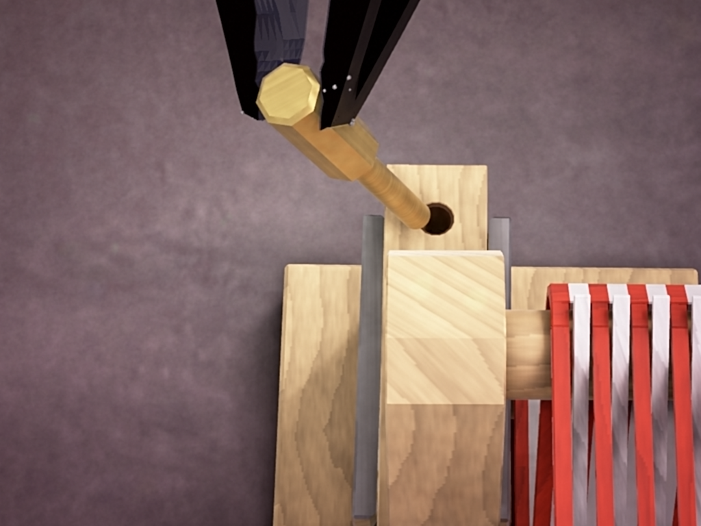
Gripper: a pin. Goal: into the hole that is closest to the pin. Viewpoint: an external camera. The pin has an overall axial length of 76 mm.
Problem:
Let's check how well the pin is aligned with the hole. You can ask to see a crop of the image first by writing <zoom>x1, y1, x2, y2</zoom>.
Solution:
<zoom>370, 140, 510, 280</zoom>
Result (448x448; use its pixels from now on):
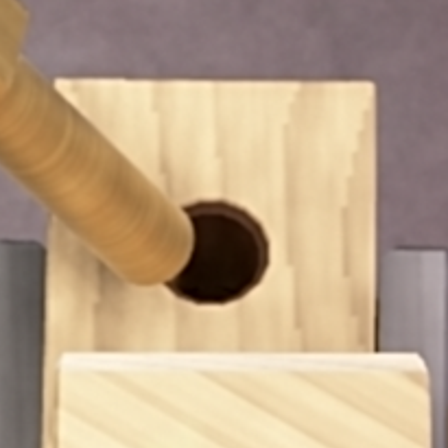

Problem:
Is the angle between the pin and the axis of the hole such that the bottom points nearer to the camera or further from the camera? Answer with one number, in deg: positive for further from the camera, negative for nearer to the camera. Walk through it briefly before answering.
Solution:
Bottom at (156, 249)
20 mm back along its center line: (57, 155)
If it were straight, that would be at (154, 110)
The difference has a component of 36.2 px nearer to the camera
At about 14.06 px/mm, that's 36.2 / 14.06 = 2.6 mm
Its rear end leans asin(2.6 / 20) = 7° that way, so its bottom points further from the camera
So: +7

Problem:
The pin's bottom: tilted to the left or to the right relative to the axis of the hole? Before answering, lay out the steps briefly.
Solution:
Bottom at (156, 249)
20 mm back along its center line: (57, 155)
If it were straight, that would be at (154, 110)
The difference has a component of 97.0 px to the left
At about 15.78 px/mm, that's 97.0 / 15.78 = 6.1 mm
Its rear end leans asin(6.1 / 20) = 18° that way, so its bottom points to the right
So: right

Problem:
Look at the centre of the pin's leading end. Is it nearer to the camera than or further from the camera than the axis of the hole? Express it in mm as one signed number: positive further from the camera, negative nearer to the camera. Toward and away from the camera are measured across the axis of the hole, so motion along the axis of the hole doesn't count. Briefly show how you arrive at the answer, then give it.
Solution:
Bottom at (156, 249), hole at (210, 252)
Gap along the axis ≈ 4.1 mm
Pushed straight in, it lands at (157, 276)
Its miss has a component of 23.5 px nearer to the camera
Scale that way ≈ 13.51 px/mm
Offset = 23.5 / 13.51 = 1.7 mm
So: -1.7
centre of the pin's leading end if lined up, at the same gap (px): (210, 224)
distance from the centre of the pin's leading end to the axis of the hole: 4.0 mm
